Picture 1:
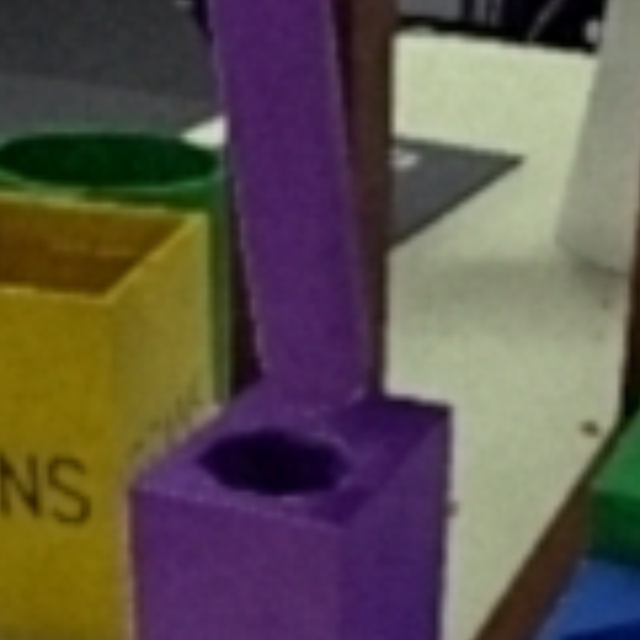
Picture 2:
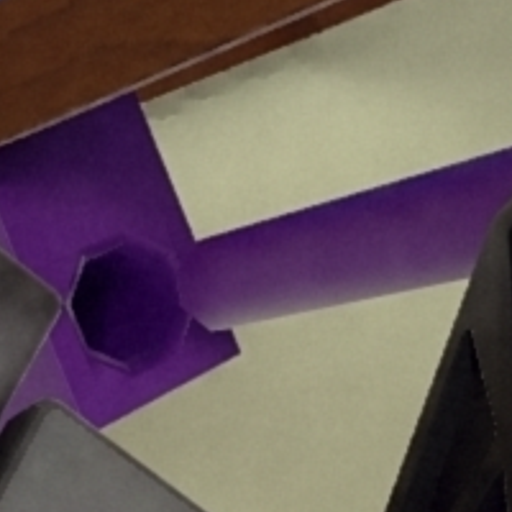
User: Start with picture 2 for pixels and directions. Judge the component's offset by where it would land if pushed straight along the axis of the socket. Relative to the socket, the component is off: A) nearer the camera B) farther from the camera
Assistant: B
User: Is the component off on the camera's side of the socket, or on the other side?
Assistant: the other side
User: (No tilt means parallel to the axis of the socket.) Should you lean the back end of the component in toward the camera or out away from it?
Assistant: away
